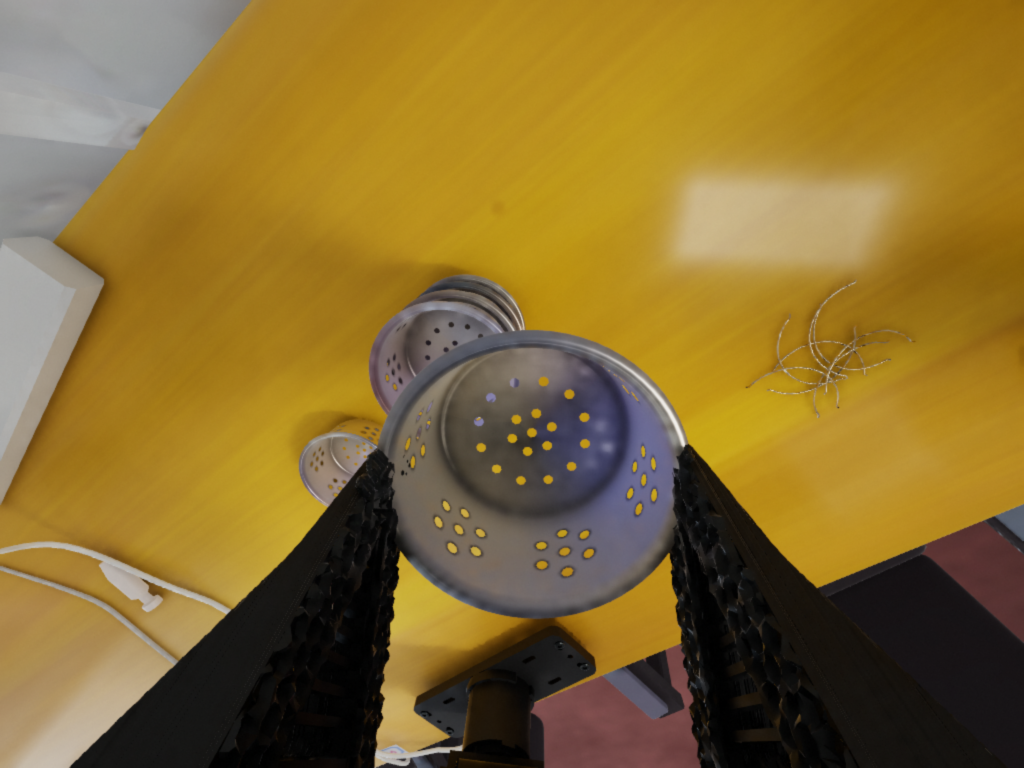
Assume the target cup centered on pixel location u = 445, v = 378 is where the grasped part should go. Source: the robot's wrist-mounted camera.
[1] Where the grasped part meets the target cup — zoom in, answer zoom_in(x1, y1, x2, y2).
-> zoom_in(240, 120, 780, 660)
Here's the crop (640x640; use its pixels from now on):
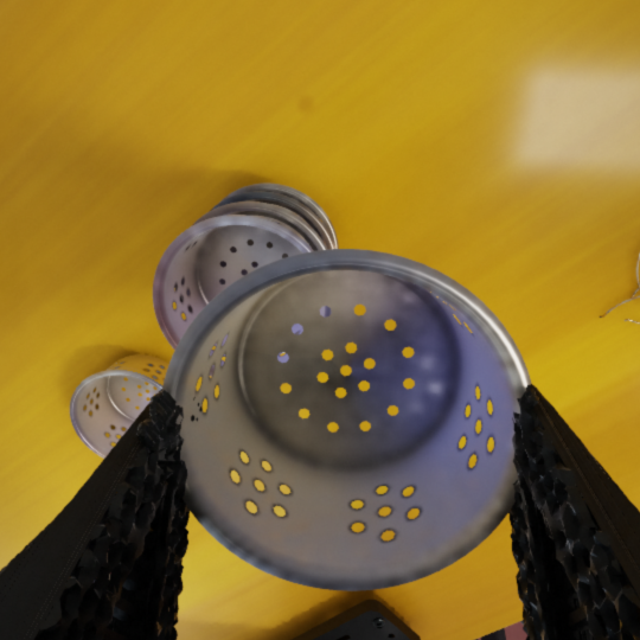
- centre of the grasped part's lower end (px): [346, 369]
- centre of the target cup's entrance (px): [243, 306]
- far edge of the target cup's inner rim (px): [226, 376]
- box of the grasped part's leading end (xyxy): [236, 259, 459, 468]
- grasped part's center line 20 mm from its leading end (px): [345, 402]
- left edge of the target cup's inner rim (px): [160, 283]
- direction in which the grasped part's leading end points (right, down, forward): [0.05, -0.26, 0.96]
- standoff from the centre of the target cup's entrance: 69.3 mm
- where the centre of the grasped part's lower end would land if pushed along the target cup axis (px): [347, 280]
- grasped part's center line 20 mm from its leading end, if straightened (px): [345, 413]
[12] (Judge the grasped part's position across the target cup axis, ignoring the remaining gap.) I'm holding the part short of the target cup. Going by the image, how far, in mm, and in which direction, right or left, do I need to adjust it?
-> 37.2 mm, left
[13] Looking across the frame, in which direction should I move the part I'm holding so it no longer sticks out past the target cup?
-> To the left.
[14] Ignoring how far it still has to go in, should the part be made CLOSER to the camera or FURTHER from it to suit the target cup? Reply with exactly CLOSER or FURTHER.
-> FURTHER
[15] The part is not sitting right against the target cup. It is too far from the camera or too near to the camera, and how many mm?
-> Too near to the camera, by 22.8 mm.
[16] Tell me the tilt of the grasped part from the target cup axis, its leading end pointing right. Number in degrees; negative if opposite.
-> 2
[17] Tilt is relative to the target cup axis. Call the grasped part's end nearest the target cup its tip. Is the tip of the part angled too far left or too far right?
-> Too far right
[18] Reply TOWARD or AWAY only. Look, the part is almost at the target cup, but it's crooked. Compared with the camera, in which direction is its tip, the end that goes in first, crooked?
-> AWAY
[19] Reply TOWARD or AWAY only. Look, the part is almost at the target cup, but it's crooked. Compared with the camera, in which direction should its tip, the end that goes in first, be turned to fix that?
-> TOWARD
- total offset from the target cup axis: 43.6 mm
